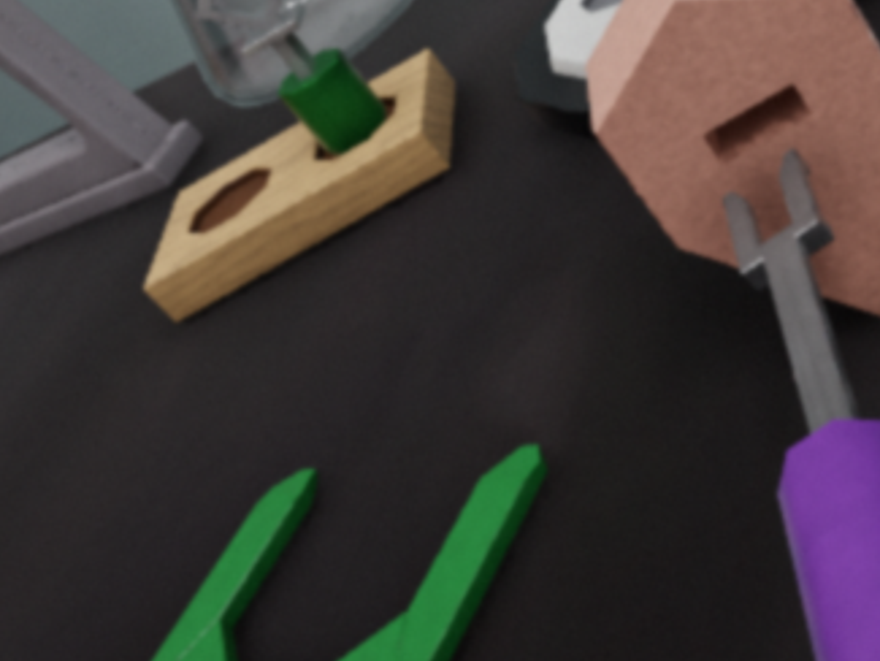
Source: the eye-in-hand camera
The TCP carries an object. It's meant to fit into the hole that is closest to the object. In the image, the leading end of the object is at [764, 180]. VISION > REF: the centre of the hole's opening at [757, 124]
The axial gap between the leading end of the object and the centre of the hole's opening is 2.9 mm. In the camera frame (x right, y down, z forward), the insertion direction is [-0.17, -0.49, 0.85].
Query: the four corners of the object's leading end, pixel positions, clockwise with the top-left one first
[721, 197], [793, 146], [808, 163], [736, 214]

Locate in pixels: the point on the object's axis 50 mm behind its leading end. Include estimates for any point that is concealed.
[821, 373]

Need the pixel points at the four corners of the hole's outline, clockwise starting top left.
[702, 135], [793, 83], [812, 114], [722, 165]

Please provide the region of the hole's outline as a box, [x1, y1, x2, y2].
[702, 83, 812, 165]

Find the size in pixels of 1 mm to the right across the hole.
6.4

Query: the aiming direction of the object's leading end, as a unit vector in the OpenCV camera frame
[-0.18, -0.50, 0.85]

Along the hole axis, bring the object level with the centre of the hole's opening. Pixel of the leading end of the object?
[761, 171]

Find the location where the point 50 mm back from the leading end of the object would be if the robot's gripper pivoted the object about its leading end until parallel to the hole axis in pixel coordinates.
[821, 370]

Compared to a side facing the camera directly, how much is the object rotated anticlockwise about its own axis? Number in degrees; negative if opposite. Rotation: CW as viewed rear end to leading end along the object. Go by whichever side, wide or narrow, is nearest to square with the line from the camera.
22

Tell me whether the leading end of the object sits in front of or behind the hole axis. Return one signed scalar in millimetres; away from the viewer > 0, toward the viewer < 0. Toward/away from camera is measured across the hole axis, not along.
8.2

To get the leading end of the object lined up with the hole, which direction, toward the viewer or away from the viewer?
Toward

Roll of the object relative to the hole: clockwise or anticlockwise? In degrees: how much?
Anticlockwise, 7°
